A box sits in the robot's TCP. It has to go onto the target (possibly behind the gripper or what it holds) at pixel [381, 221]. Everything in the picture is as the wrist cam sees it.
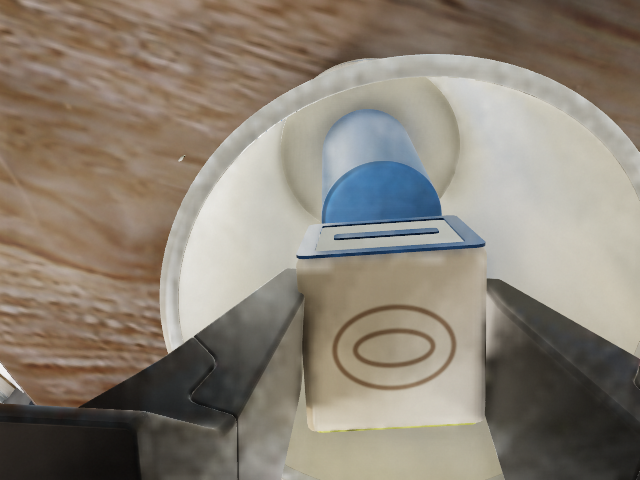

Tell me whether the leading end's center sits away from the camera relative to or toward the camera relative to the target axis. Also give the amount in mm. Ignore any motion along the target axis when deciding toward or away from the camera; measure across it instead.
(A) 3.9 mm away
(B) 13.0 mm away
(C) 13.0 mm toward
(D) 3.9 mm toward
A
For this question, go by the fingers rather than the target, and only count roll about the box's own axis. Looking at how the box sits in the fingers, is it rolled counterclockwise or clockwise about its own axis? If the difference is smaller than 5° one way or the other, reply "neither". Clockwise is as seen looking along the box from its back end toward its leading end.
Counterclockwise
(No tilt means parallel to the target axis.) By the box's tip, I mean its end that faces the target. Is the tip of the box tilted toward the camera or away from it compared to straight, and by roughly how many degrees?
Away from the camera, 10°
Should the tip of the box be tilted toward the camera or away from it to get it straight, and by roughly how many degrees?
Toward the camera, 10°
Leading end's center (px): (384, 292)
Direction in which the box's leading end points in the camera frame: [0.02, -0.24, 0.97]
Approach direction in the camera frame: [0.01, -0.40, 0.92]
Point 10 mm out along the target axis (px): (385, 237)
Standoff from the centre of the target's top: 28.0 mm
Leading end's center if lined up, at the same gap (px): (393, 273)
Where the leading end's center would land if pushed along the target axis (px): (373, 237)
